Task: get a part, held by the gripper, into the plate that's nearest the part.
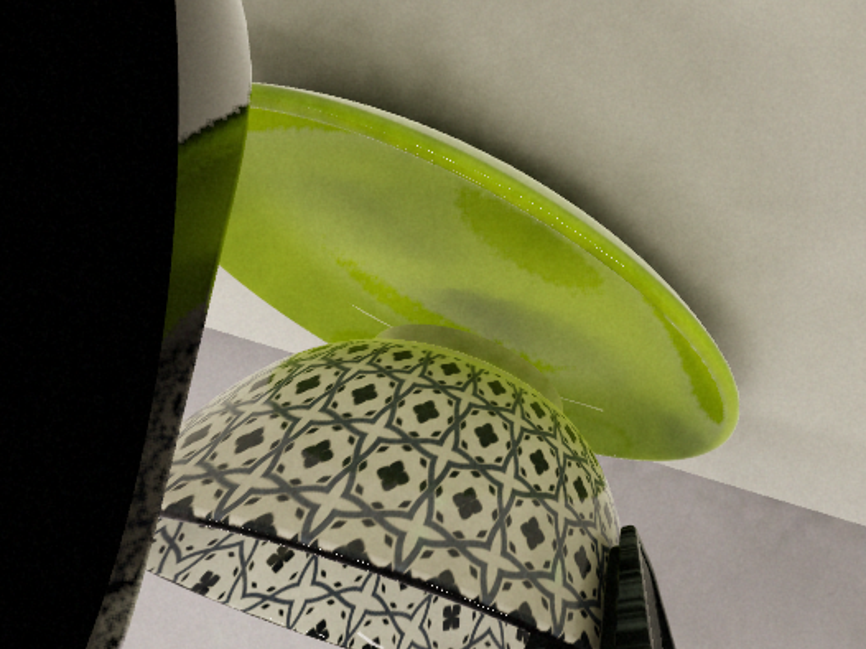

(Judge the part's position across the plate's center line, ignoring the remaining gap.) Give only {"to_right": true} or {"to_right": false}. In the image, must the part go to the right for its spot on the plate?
{"to_right": false}
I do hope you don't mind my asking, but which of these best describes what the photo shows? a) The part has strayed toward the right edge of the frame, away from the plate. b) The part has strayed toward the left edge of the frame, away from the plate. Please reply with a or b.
a
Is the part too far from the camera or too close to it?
Too far from the camera, by 6 mm.
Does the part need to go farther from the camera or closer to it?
Closer to the camera, by 6 mm.
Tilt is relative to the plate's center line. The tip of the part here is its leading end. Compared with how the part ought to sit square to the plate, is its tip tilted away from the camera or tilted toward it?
Away from the camera
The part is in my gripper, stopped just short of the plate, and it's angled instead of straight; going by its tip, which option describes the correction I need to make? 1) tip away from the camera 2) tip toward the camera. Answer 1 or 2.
2
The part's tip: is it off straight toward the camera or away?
Away, by 14°.
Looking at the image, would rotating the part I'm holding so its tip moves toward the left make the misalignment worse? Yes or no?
Yes
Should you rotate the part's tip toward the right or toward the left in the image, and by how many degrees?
Toward the right, 3°
